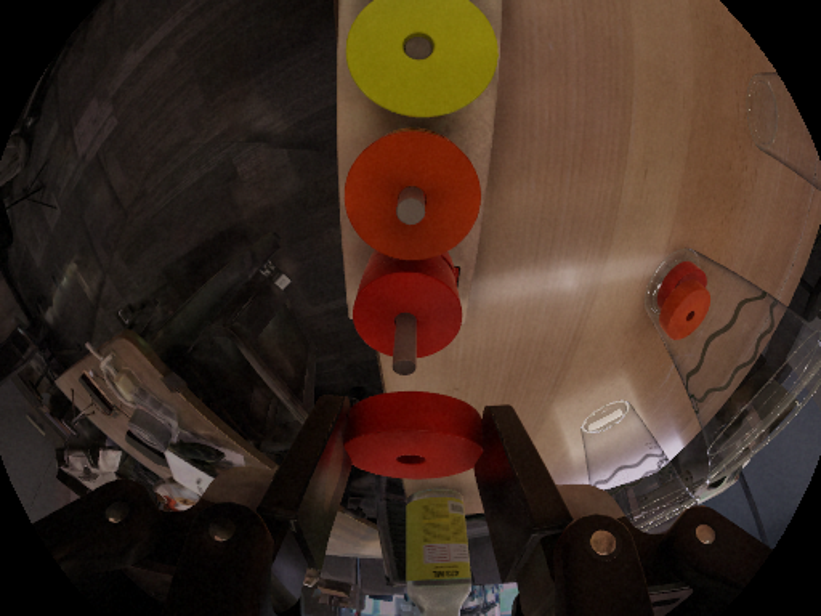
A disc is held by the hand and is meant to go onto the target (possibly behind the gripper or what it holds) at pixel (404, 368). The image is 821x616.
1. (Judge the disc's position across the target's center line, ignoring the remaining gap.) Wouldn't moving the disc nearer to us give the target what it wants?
Yes
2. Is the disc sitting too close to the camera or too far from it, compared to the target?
Too far
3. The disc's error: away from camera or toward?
Away from the camera.
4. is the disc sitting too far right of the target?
yes
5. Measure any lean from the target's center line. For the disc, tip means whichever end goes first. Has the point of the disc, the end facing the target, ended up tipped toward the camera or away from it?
Toward the camera
